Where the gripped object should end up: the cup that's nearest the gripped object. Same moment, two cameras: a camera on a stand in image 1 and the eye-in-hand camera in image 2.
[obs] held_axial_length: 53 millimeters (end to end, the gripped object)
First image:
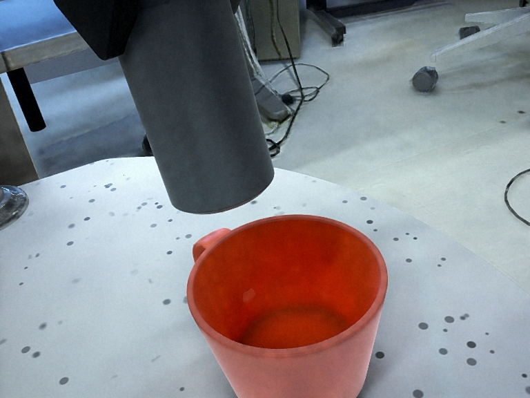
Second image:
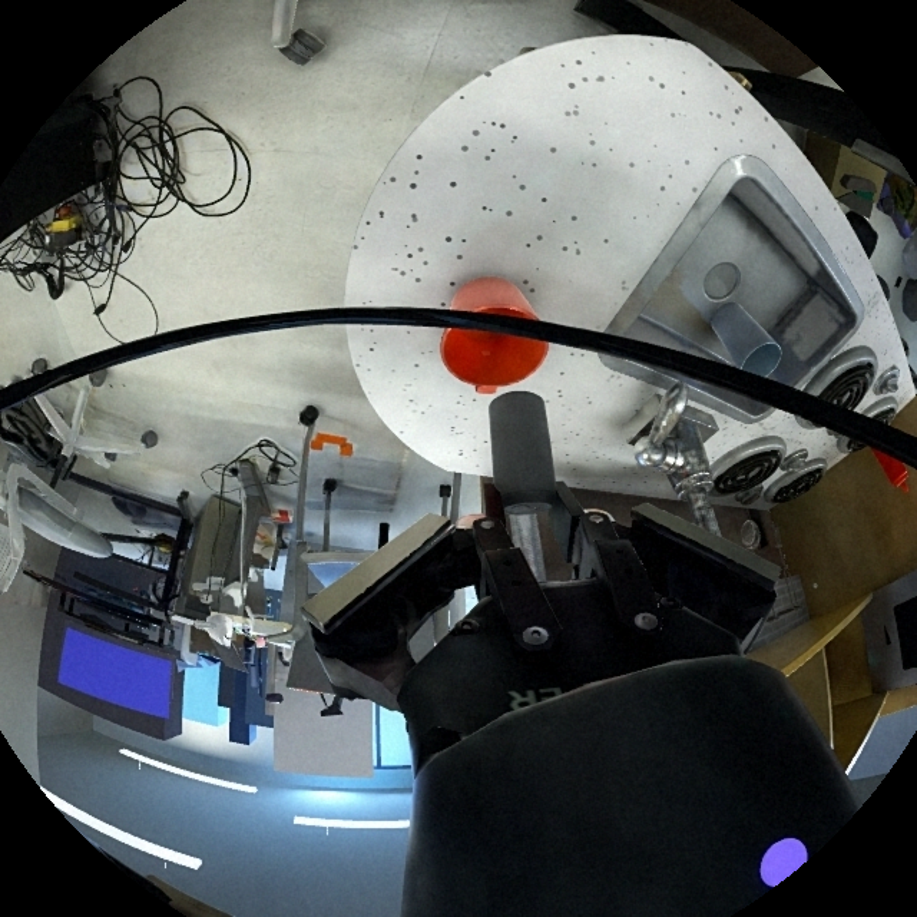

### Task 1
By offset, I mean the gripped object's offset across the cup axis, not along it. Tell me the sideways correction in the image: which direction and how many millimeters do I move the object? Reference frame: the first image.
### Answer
Right, 12.6 mm

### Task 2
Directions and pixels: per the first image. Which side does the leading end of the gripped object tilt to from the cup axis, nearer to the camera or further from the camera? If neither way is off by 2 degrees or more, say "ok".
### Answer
nearer

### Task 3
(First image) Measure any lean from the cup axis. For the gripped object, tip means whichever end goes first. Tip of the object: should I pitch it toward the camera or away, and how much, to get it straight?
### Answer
Away, 9°

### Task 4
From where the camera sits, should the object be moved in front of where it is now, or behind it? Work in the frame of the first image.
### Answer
in front

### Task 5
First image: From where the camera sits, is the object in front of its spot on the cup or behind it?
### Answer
behind
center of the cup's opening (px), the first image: (285, 273)
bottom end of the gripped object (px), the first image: (224, 191)
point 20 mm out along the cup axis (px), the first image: (277, 217)
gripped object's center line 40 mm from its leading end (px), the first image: (176, 38)
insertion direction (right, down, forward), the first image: [0.12, 0.82, 0.56]
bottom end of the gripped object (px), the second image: (516, 403)
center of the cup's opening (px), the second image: (495, 350)
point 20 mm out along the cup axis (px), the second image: (499, 376)
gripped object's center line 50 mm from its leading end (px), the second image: (526, 502)
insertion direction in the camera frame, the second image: [-0.03, -0.84, 0.55]
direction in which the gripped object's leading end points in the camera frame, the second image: [-0.03, -0.92, 0.38]
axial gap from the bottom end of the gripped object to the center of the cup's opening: 28.9 mm
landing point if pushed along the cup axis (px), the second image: (509, 364)
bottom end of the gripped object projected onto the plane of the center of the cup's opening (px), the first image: (240, 273)
